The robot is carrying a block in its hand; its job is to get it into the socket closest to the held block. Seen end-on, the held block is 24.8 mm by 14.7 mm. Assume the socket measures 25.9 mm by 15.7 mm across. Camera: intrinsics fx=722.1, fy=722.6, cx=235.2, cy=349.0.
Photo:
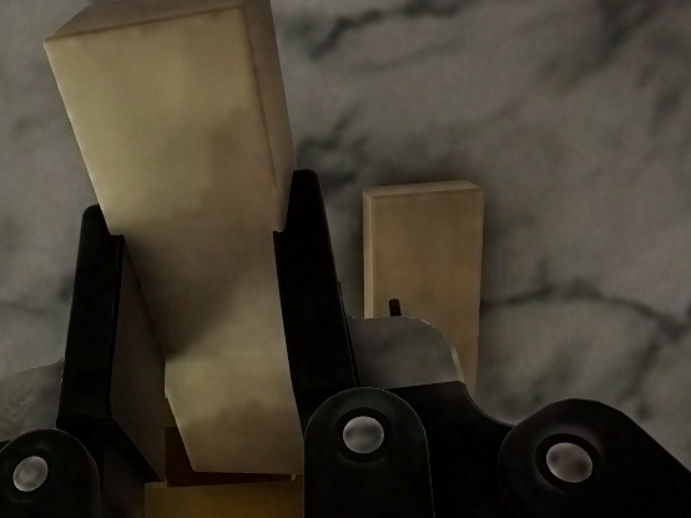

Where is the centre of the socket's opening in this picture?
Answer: (223, 452)

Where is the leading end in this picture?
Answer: (266, 444)

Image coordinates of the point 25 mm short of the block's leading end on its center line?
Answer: (239, 337)

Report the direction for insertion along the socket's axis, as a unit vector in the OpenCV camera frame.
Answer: [0.07, 0.80, 0.60]

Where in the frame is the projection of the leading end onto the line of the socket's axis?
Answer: (222, 441)

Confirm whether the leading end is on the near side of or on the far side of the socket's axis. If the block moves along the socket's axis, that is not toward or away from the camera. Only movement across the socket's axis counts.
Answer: Near side

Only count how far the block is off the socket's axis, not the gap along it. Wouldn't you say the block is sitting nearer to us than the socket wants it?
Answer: Yes

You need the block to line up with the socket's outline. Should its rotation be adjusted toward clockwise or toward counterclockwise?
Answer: It should be adjusted toward counterclockwise.

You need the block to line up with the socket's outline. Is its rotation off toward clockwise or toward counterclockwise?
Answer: It's off toward clockwise.

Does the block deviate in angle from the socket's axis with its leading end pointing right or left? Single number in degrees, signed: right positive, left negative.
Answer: 8

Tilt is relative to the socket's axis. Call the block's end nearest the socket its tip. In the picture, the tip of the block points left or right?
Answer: right

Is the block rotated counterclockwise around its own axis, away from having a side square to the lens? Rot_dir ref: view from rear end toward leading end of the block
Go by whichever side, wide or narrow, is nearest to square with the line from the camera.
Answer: No

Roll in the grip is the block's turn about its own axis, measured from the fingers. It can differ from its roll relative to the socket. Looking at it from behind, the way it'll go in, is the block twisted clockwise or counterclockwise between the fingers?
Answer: clockwise

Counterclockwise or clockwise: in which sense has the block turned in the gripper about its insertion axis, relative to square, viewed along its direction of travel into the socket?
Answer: Clockwise

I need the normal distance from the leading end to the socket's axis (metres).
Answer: 0.008

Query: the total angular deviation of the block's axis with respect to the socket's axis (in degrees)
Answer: 8
